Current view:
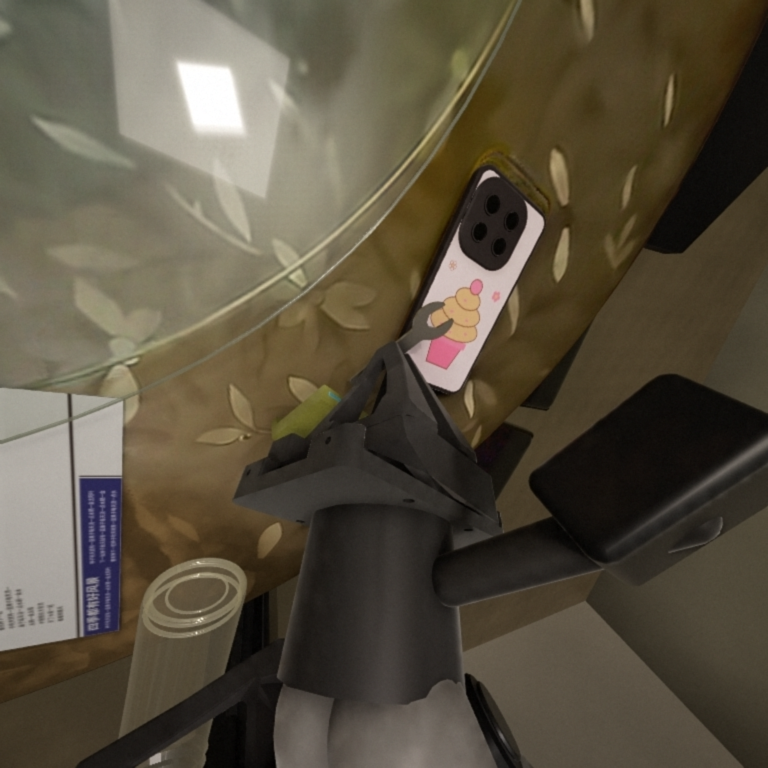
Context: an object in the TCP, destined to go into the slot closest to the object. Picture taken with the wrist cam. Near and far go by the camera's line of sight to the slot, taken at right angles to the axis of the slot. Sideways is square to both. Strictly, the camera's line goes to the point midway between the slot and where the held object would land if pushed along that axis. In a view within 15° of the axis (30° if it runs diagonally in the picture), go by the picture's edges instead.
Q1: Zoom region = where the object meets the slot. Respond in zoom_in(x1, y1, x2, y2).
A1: zoom_in(290, 340, 390, 440)
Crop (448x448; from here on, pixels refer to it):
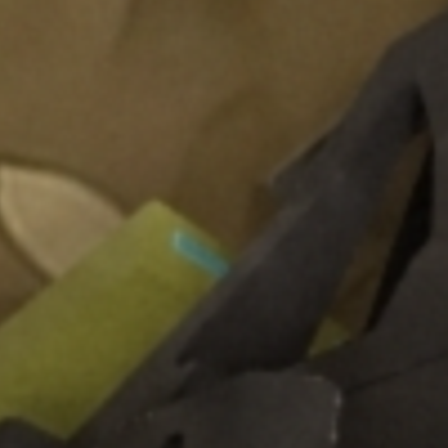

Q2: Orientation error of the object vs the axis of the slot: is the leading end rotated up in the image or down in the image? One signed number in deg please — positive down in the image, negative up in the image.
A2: 0

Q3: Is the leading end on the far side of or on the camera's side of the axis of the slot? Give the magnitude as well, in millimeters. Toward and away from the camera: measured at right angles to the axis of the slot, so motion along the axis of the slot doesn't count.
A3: Far side, 8 mm

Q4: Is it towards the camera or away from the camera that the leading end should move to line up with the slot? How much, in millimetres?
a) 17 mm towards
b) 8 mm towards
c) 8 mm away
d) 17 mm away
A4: b

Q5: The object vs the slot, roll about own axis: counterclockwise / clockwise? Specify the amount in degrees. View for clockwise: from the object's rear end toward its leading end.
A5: Counterclockwise, 9°

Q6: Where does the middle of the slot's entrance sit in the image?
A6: (208, 260)

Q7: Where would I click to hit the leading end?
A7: (279, 202)

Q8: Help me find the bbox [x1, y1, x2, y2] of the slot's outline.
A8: [177, 234, 238, 286]

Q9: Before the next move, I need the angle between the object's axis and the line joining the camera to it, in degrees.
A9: 66°

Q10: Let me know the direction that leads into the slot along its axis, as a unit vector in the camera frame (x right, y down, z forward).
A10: [-0.73, 0.53, 0.43]

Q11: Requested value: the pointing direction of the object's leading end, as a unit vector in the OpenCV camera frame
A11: [-0.76, 0.57, 0.32]

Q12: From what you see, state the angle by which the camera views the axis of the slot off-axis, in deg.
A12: 55°

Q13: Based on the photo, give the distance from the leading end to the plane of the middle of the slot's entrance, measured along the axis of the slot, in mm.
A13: 11 mm

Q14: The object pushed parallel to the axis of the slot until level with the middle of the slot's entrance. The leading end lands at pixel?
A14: (229, 241)
